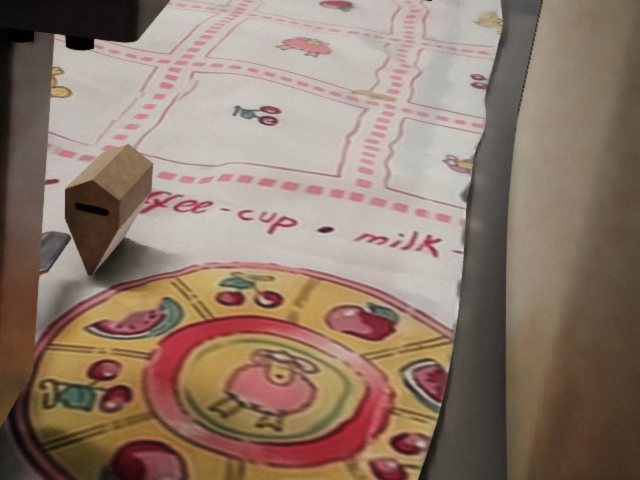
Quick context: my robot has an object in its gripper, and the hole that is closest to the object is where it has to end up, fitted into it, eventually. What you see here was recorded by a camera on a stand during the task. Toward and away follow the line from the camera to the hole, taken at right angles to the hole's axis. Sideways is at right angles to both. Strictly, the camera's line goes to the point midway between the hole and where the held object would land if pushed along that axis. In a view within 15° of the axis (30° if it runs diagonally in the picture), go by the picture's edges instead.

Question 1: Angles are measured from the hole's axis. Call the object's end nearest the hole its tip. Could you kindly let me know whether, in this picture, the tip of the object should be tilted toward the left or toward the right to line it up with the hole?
The tip should be tilted toward the right.
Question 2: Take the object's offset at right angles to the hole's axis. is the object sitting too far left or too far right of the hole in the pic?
too far left
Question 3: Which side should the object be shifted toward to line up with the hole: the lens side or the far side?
the lens side
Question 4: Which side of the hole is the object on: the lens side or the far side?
the far side
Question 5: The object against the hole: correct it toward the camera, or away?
toward the camera
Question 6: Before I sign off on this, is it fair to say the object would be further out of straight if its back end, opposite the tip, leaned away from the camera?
No
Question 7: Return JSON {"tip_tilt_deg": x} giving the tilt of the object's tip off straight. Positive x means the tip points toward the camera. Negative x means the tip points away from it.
{"tip_tilt_deg": -8}
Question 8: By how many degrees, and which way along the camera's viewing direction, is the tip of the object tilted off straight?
8° away from the camera
